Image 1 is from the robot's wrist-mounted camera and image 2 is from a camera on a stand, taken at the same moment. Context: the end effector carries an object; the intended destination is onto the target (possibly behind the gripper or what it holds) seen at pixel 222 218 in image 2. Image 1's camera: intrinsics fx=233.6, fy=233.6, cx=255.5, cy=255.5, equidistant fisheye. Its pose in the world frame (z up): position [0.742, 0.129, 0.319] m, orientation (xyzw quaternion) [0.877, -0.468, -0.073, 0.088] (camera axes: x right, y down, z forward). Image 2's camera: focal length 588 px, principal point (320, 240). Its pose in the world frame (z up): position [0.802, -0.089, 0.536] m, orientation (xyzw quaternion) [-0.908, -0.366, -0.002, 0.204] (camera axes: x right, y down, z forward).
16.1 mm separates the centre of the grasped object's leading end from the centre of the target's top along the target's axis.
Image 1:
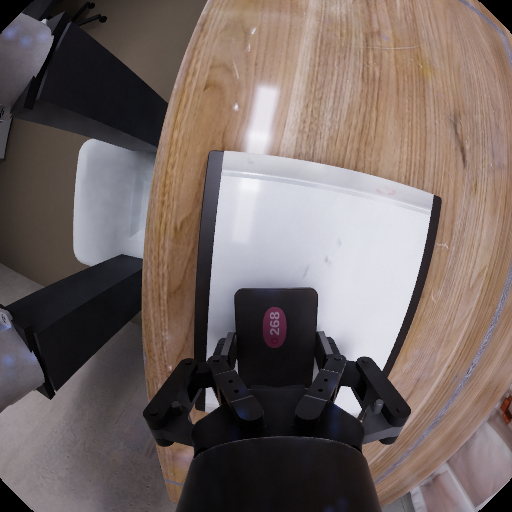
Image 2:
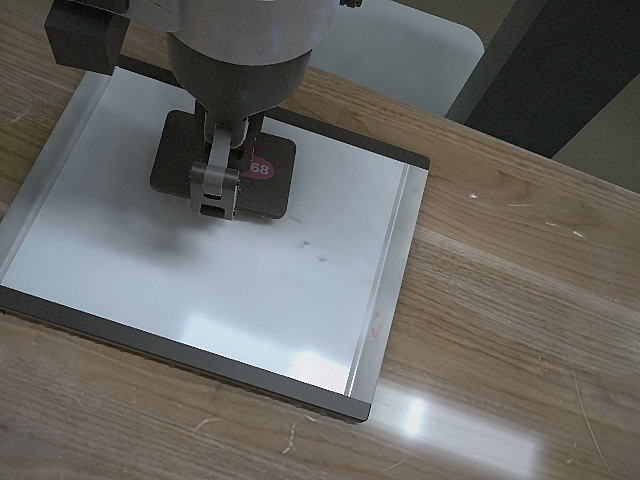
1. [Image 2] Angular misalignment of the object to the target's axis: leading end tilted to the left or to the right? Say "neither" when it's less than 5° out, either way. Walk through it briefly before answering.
Leading end at (225, 166)
10 mm back along its center line: (227, 159)
If it were straight, that would be at (225, 159)
The difference has a component of 1.8 px to the right
At about 1.42 px/mm, that's 1.8 / 1.42 = 1.3 mm
Its tail end leans asin(1.3 / 10) = 7° that way, so its leading end points to the left
Final answer: left
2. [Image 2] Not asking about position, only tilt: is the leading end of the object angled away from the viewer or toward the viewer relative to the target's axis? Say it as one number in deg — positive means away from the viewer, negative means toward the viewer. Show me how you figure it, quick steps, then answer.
If it were straight, the object would be seen about 29° from end-on
It's seen about 29° from end-on
Its tail end leans 29 - 29 = 0°
Final answer: 0
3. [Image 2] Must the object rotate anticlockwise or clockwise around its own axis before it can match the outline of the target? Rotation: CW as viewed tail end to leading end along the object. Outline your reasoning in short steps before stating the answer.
Across its leading end, its midline runs from (158, 149) to (290, 182)
Matched to the target, that would run from (161, 141) to (287, 191)
So it's rolled about 9° anticlockwise
Final answer: clockwise
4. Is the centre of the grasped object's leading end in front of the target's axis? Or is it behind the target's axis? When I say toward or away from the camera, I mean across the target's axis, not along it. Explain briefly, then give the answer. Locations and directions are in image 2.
Image 2: leading end at (225, 166), target at (222, 218)
Image 1: leading end at (276, 342), target at (312, 328)
Let g be the gap along the axis, d the offset away from image 2's camera, and s the offset to the right in image 2
s ≈ 2.5 mm
In image 2 it looks 37.6 mm out along the axis: 0.4 g + 0.92 d - 0.01 s = 37.6
In image 1 it looks 1.7 mm out along the axis: 0.54 g - 0.14 d - 0.83 s = 1.7
Solving: g = 15.8 mm, d = 34.0 mm
Final answer: behind
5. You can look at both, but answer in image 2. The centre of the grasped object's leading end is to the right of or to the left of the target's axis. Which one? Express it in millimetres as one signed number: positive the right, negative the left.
2.5
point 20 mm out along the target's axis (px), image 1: (316, 340)
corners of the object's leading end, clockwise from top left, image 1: (234, 287), (317, 286), (310, 386), (239, 387)
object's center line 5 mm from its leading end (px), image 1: (276, 345)
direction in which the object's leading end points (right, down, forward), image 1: [0.06, -0.10, 0.99]
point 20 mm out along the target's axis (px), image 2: (221, 206)
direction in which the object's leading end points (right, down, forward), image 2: [-0.28, 0.35, 0.89]
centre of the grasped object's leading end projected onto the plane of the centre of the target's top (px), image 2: (225, 176)
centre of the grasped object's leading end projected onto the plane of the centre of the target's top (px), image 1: (275, 333)
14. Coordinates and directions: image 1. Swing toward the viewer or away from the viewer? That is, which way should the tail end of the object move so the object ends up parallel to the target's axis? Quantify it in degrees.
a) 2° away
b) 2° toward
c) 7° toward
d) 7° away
d
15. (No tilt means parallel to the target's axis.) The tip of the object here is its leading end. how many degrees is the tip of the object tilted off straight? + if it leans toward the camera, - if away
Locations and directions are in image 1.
-7°
